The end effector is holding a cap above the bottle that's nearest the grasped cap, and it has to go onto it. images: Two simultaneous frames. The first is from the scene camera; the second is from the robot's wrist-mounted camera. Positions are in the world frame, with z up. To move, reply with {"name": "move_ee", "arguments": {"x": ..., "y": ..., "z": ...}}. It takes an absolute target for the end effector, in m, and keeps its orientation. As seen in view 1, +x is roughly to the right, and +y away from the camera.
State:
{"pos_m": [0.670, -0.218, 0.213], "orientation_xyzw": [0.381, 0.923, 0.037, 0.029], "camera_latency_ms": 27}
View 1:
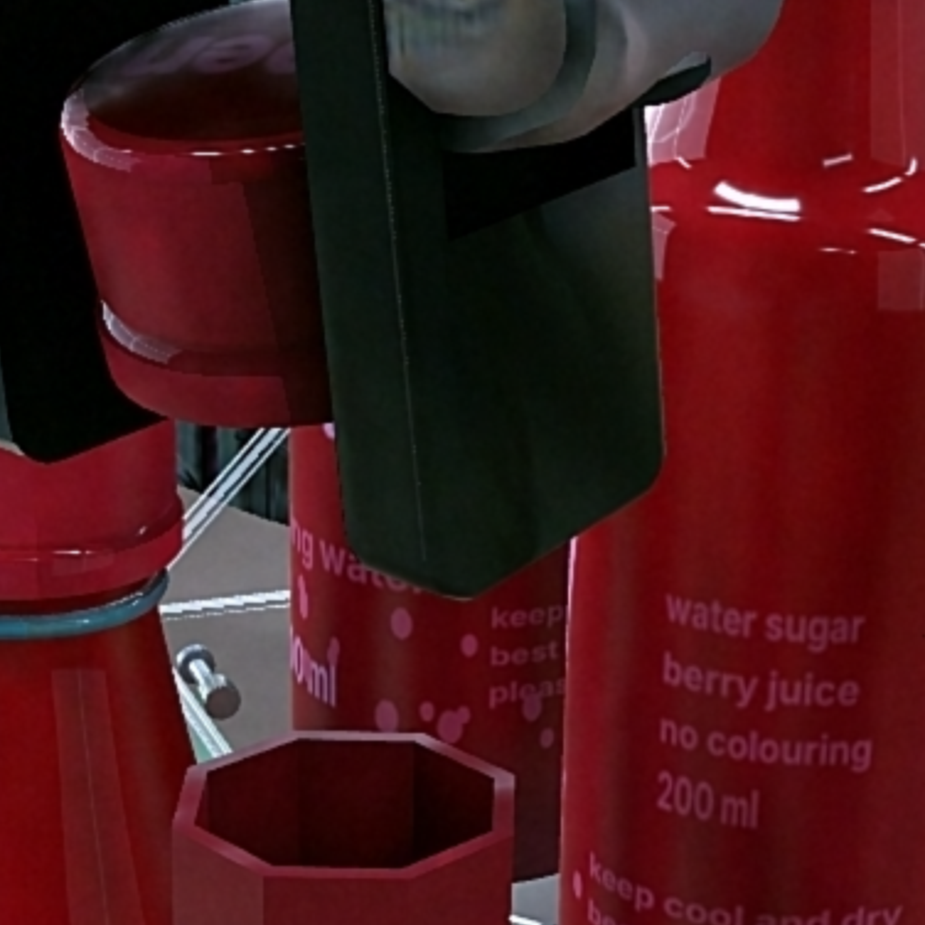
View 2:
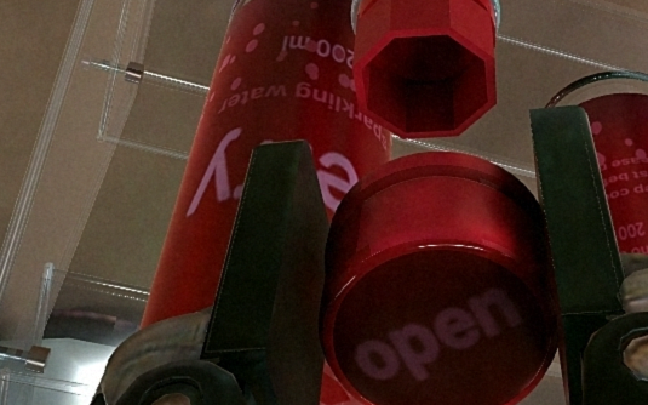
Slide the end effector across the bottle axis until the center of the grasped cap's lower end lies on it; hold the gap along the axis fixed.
{"name": "move_ee", "arguments": {"x": 0.671, "y": -0.220, "z": 0.213}}
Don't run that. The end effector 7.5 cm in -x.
{"name": "move_ee", "arguments": {"x": 0.595, "y": -0.218, "z": 0.213}}
